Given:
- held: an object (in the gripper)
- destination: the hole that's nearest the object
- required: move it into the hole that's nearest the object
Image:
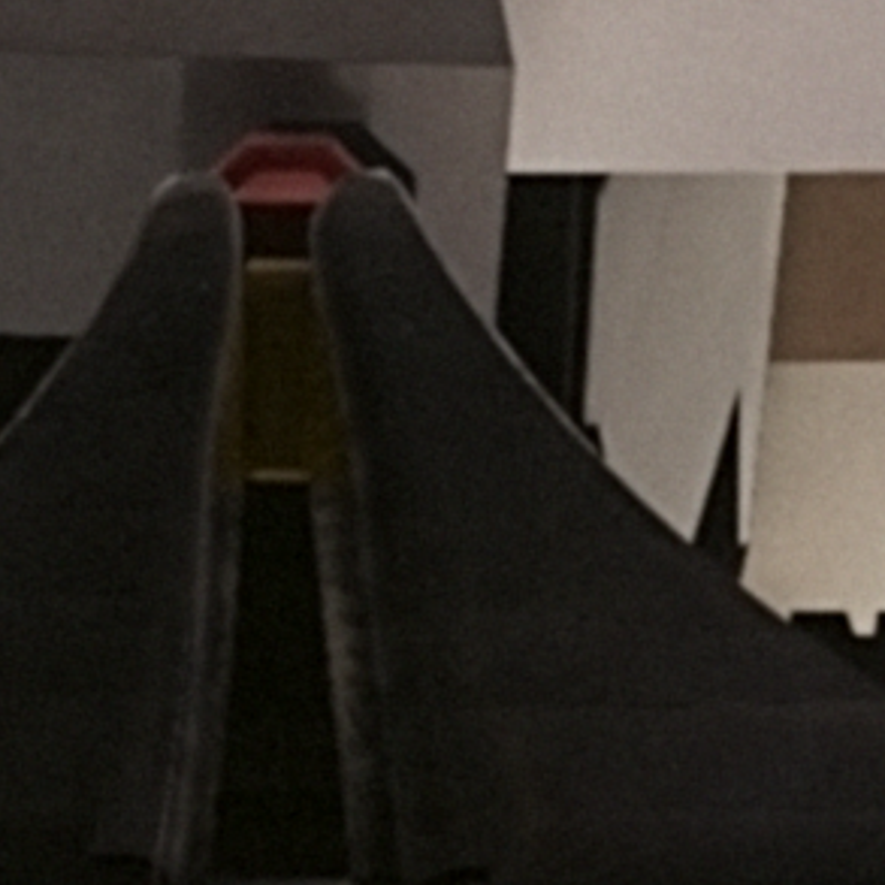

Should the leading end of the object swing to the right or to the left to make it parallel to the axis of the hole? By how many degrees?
0.3° right

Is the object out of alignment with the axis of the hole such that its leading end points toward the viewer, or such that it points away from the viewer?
Away

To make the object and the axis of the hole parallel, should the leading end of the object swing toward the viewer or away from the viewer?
Toward

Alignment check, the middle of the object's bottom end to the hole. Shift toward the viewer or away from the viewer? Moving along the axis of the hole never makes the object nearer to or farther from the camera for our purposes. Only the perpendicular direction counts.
Away

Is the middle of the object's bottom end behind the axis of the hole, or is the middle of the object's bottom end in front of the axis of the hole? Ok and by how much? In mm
2.1 mm in front
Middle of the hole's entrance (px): (314,208)
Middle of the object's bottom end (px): (288,224)
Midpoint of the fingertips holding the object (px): (280,284)
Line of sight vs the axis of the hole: 34.4°
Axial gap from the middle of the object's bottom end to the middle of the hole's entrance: 6.3 mm
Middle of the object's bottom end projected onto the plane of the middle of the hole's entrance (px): (290,190)
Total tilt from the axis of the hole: 24.1°
